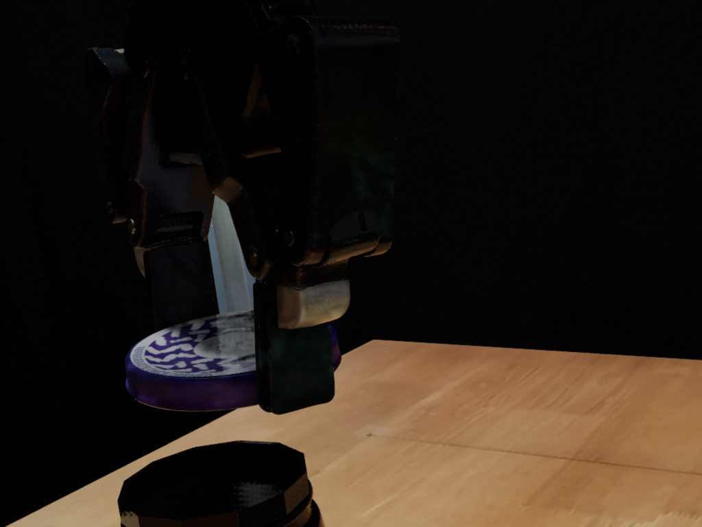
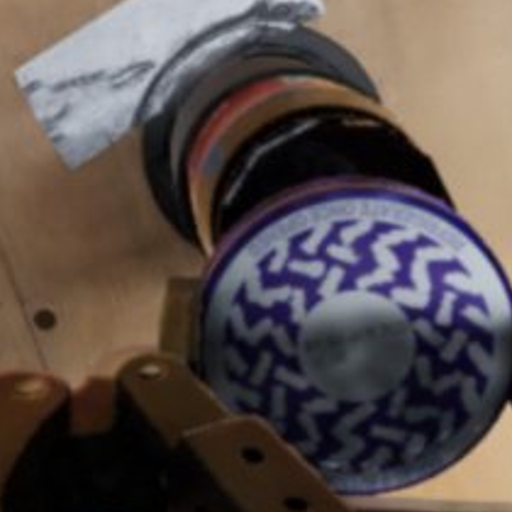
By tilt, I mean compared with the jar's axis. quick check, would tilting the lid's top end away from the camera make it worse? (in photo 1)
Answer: no
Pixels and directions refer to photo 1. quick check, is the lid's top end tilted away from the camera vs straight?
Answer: no
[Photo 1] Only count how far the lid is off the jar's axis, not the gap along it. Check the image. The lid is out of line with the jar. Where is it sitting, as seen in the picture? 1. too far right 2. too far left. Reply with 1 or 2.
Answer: 1
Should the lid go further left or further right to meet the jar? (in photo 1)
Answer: left
